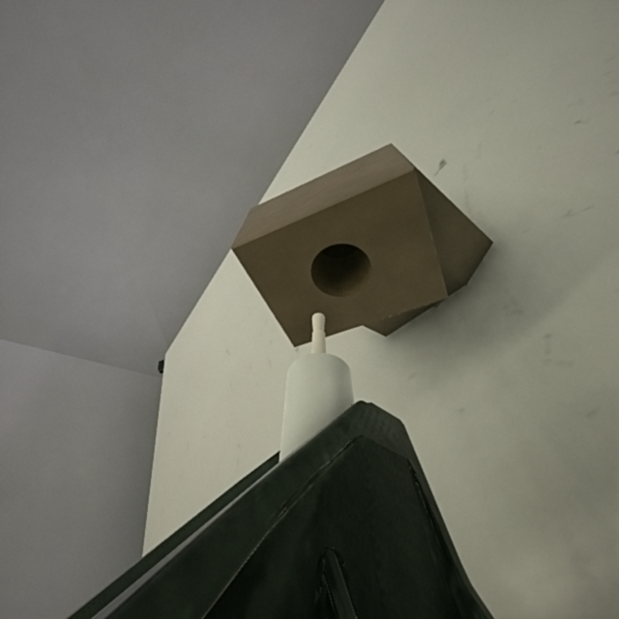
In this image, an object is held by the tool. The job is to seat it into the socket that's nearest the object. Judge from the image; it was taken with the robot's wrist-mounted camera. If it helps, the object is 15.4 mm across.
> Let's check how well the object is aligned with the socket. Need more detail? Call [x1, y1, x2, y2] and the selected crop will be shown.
[210, 190, 510, 490]
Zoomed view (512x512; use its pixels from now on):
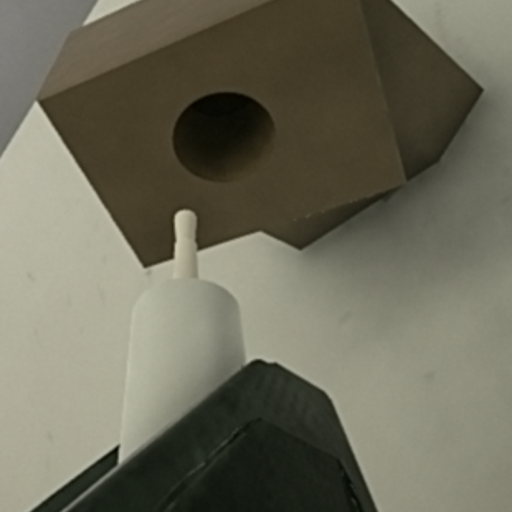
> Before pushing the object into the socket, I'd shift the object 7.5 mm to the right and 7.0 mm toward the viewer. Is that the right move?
Yes. It's already straight, so go ahead.
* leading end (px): [185, 215]
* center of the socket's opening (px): [223, 139]
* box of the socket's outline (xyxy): [172, 92, 276, 182]
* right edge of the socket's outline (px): [276, 137]
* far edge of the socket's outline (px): [224, 182]
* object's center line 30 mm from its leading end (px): [187, 346]
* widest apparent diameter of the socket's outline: 104 px
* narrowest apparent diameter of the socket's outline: 90 px
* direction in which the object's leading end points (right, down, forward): [0.01, -0.57, 0.82]
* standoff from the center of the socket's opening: 14.3 mm
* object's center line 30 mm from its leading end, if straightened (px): [183, 347]
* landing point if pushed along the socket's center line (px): [186, 172]
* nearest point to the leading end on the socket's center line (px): [227, 180]
